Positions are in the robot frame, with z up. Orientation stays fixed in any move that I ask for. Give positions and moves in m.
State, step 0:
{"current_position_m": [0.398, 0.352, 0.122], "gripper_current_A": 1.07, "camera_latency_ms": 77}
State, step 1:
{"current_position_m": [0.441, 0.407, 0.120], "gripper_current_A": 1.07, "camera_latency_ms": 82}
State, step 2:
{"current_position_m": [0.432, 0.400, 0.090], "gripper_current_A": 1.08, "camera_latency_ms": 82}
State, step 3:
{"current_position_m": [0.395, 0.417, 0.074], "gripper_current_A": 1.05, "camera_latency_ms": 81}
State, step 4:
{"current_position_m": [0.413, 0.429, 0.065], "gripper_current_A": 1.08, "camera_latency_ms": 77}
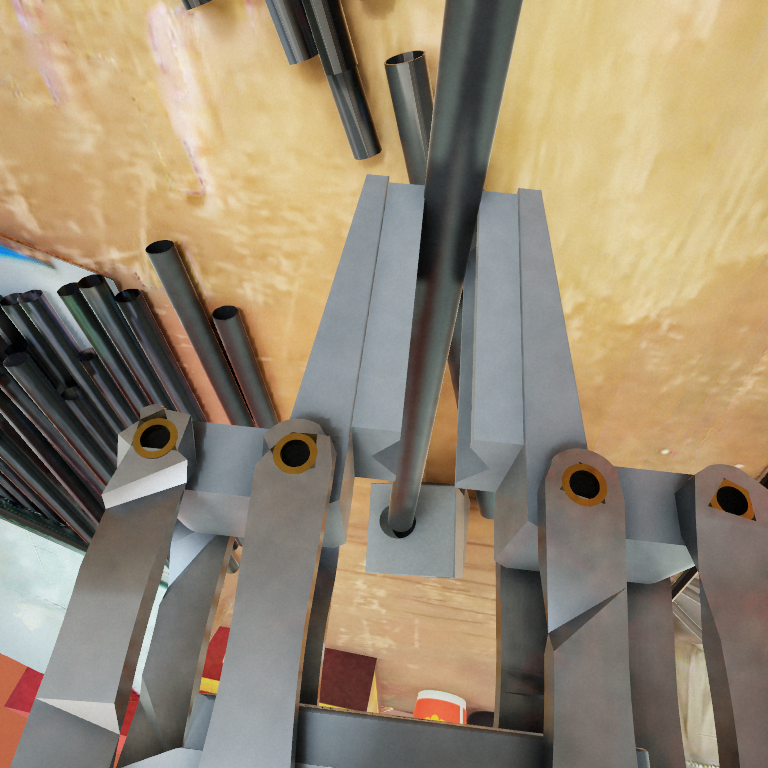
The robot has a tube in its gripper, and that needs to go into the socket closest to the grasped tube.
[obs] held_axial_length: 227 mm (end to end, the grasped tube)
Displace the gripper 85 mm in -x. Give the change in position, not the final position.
[-0.085, 0.000, 0.000]
